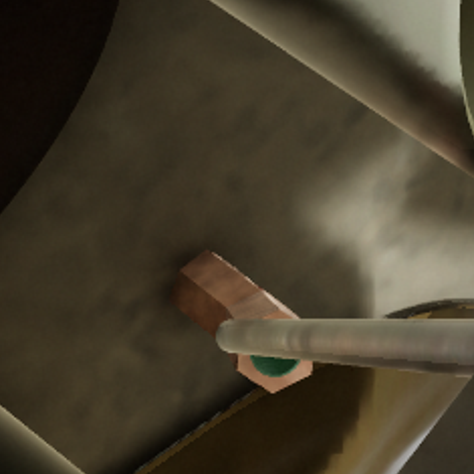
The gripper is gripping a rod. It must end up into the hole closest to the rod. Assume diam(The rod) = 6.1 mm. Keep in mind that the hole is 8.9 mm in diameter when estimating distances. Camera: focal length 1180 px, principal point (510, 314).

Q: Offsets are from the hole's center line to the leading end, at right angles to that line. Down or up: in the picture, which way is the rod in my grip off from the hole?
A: up
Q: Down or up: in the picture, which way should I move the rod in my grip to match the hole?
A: down
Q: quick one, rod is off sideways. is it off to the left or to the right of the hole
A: to the left
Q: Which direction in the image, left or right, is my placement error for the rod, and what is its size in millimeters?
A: Left, 8.4 mm
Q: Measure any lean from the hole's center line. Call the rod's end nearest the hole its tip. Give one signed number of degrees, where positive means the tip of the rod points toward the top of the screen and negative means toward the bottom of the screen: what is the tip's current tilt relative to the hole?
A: -7
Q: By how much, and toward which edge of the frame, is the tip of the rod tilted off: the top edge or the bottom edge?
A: 7° toward the bottom edge
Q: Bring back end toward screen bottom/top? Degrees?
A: Toward screen bottom, 7°
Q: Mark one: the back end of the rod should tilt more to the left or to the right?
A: left
